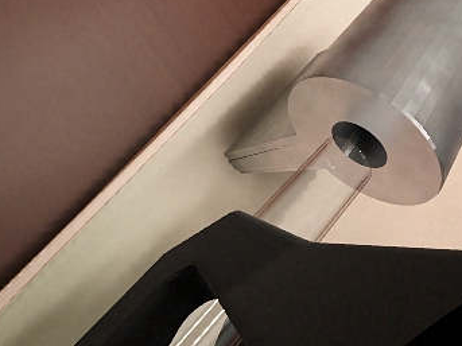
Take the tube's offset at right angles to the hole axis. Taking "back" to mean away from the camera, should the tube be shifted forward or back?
forward
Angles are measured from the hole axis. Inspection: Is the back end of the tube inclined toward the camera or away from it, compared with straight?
The back end is inclined 5° toward the camera.
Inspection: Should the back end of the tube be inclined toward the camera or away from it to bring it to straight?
The back end should be inclined 5° away from the camera.
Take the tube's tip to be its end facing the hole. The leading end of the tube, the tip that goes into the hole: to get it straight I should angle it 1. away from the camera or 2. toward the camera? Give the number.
2
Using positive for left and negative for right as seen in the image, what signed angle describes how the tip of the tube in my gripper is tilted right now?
-6°
